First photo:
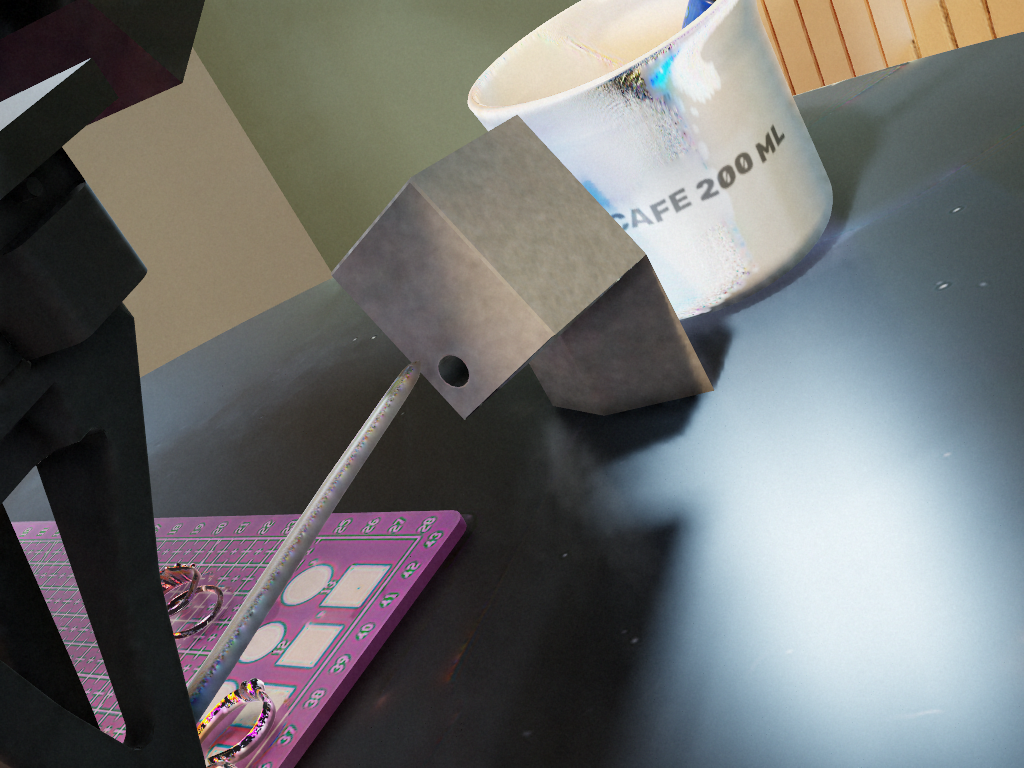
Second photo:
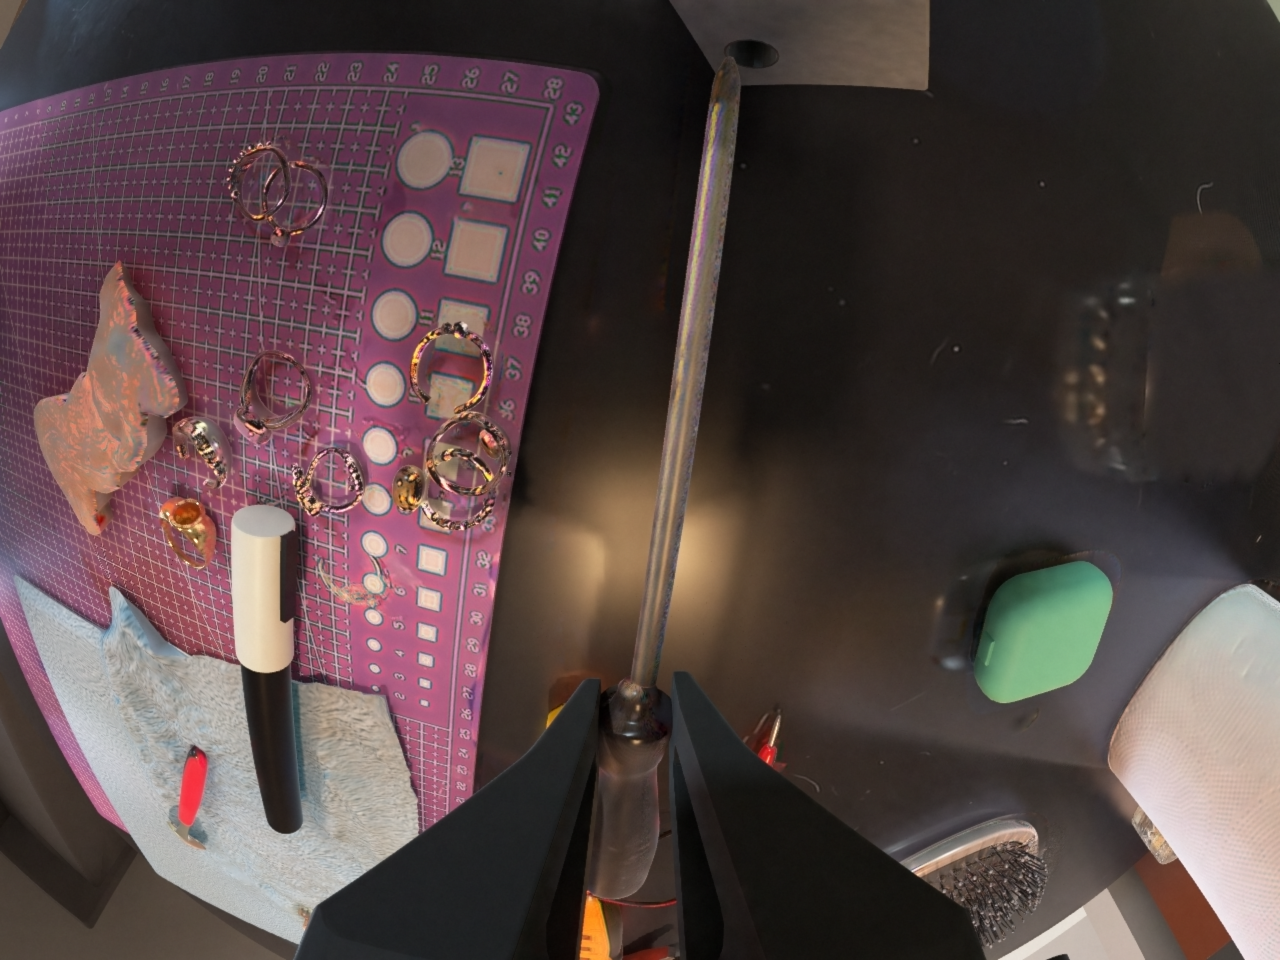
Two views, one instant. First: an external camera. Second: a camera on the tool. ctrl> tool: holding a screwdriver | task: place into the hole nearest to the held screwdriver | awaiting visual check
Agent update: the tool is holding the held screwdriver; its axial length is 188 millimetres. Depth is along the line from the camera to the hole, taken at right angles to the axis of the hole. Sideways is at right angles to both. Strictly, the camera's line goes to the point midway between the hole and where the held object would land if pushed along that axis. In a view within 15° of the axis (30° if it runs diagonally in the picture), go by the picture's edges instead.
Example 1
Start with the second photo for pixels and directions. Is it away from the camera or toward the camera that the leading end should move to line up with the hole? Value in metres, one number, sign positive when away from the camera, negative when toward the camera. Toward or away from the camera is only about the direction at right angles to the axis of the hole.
0.006
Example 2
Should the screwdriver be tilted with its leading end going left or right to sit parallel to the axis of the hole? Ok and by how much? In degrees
2 degrees left
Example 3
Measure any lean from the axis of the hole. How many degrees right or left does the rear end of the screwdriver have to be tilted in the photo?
2° right.
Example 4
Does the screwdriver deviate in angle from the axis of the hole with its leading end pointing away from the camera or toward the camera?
toward
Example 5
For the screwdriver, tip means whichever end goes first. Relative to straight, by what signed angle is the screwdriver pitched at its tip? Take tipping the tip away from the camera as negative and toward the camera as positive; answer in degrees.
+13°
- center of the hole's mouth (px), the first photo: [453, 371]
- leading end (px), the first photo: [419, 361]
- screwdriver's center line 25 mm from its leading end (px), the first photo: [365, 438]
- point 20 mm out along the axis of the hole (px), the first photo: [403, 412]
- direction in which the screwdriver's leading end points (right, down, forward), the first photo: [0.38, -0.62, 0.69]
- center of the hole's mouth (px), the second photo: [751, 54]
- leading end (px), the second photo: [730, 56]
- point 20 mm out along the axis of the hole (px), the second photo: [741, 167]
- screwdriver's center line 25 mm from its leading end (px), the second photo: [706, 225]
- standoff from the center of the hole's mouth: 0.005 m
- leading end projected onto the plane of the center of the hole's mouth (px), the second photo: [732, 31]
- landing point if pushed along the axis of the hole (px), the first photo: [431, 352]
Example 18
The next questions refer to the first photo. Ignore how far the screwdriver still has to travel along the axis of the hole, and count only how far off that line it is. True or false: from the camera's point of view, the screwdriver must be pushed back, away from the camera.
False
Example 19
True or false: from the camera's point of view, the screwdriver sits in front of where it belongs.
False
